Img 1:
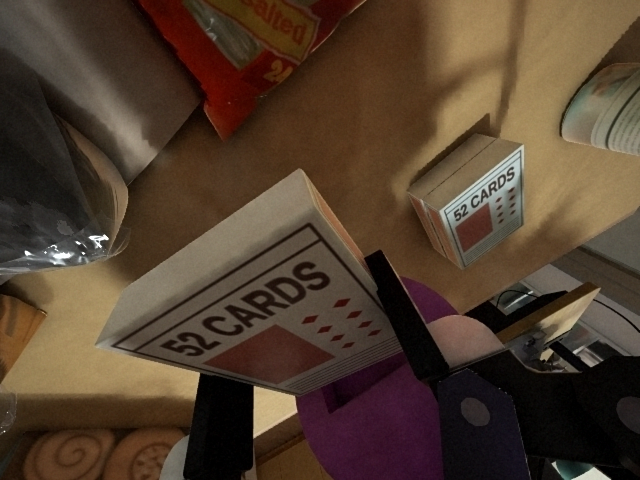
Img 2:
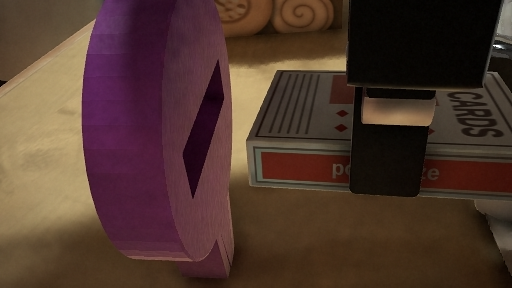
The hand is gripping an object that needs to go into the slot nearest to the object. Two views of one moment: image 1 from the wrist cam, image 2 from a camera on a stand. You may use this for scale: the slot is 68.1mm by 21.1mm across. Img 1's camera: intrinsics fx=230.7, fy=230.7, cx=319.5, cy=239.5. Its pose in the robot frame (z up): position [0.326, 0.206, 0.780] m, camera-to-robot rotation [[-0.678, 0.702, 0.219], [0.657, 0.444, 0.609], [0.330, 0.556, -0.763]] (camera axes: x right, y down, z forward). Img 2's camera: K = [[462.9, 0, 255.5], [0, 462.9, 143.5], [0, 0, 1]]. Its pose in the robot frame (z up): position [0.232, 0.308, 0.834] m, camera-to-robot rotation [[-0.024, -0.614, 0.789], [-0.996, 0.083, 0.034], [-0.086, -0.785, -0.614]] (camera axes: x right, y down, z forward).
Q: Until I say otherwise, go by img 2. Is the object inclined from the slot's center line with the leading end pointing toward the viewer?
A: no
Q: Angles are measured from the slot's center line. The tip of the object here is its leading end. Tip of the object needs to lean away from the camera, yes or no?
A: No
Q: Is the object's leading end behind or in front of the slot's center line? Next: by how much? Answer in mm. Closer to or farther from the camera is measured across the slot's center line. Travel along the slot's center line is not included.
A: 0.2 mm in front
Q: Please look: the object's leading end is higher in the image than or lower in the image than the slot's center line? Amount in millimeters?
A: 0.1 mm higher
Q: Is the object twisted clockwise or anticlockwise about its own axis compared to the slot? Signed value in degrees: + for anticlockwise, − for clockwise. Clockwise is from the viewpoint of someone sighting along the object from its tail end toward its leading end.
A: -8
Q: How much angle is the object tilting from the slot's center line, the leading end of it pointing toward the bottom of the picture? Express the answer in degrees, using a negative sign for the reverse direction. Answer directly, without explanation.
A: -2
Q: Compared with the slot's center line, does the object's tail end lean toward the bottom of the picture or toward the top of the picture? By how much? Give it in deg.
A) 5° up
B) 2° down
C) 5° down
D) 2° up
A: B
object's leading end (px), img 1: x=350, y=352
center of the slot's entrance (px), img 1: x=369, y=361
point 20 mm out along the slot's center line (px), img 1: x=352, y=354
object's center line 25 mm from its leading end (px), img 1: x=325, y=337
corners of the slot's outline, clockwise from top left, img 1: x=317, y=375, x=407, y=311, x=433, y=344, x=329, y=414
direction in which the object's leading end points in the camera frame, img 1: [0.50, 0.58, 0.65]
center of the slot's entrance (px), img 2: x=207, y=121
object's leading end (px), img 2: x=264, y=120
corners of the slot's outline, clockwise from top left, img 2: x=218, y=57, x=224, y=98, x=192, y=200, x=182, y=154
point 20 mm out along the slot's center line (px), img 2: x=256, y=120
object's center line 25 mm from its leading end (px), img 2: x=329, y=122
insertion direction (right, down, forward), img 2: [-0.99, 0.00, 0.14]
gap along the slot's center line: 23.1 mm
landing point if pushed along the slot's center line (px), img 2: x=206, y=121
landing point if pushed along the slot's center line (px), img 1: x=369, y=362
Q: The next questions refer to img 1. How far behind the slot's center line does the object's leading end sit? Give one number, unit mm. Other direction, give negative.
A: -0.3
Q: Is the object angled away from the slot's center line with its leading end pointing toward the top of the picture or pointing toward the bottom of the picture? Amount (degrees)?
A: 3° down
